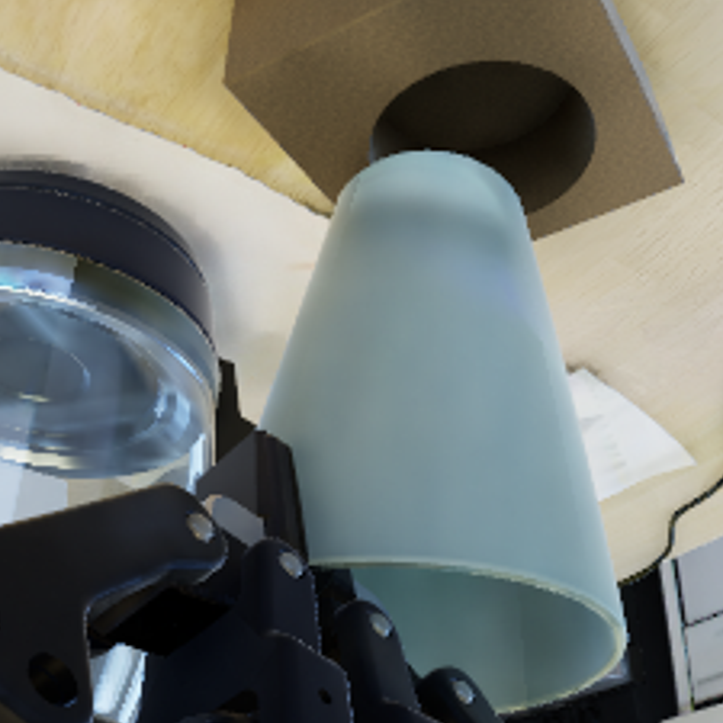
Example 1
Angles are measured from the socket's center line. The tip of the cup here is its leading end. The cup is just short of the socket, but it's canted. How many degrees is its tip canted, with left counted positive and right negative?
-4°

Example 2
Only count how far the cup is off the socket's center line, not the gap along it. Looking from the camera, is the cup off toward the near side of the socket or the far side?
Far side

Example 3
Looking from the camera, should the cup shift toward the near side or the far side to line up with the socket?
Near side

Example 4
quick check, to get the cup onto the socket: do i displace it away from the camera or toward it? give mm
toward the camera, 8.3 mm

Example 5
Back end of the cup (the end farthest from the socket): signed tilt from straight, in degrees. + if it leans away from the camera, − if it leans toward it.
-7°

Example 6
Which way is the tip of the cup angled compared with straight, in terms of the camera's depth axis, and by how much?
Away from the camera, 7°

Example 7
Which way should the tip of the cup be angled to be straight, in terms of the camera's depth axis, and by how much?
Toward the camera, 7°

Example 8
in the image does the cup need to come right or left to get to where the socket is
right

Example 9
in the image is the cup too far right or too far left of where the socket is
too far left
